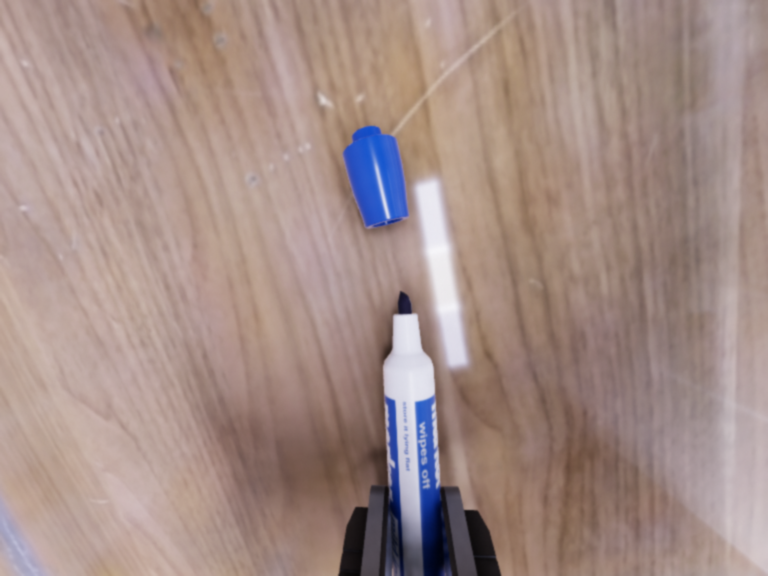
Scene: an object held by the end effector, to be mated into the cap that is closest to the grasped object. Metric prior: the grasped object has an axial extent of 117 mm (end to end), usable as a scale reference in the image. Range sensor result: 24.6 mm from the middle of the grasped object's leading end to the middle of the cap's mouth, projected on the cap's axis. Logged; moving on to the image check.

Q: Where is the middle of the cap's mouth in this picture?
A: (387, 222)

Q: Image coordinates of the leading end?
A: (402, 290)

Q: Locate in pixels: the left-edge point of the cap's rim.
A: (372, 226)

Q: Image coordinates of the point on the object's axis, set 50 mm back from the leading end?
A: (409, 428)

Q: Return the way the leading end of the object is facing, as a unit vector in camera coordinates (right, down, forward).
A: [-0.05, -1.00, 0.05]

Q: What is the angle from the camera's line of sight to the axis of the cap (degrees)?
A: 84°

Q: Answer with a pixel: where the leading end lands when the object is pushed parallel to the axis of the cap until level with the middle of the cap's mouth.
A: (386, 224)

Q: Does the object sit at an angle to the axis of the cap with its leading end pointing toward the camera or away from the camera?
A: away

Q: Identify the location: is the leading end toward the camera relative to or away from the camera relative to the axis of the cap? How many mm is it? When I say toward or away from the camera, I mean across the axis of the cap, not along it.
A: Unclear from this view: probably between 3 mm toward and 12 mm away. A closer look or another angle would help.

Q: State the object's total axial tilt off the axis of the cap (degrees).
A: 17°
